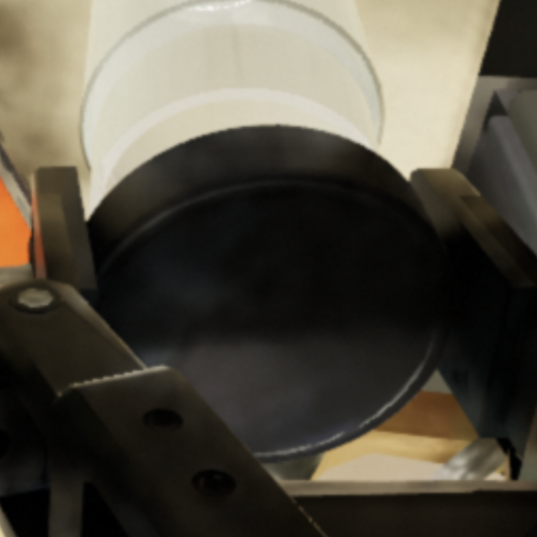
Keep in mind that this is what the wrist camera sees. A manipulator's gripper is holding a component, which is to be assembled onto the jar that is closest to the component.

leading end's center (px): (248, 279)
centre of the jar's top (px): (235, 214)
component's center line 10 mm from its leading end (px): (261, 325)
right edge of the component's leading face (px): (433, 253)
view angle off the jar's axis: 37 degrees
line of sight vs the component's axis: 39 degrees
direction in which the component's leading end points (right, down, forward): [0.01, -0.57, 0.82]
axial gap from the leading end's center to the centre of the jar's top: 3.2 mm
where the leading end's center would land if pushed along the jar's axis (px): (247, 265)

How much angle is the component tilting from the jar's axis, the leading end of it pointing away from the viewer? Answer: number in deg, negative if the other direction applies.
2

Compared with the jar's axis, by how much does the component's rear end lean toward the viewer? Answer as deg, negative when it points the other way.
2

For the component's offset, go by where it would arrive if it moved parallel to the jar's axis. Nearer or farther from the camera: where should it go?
nearer

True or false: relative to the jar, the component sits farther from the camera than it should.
True

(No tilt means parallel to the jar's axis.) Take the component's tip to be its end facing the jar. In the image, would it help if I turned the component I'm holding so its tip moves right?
Yes
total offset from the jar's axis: 9.3 mm
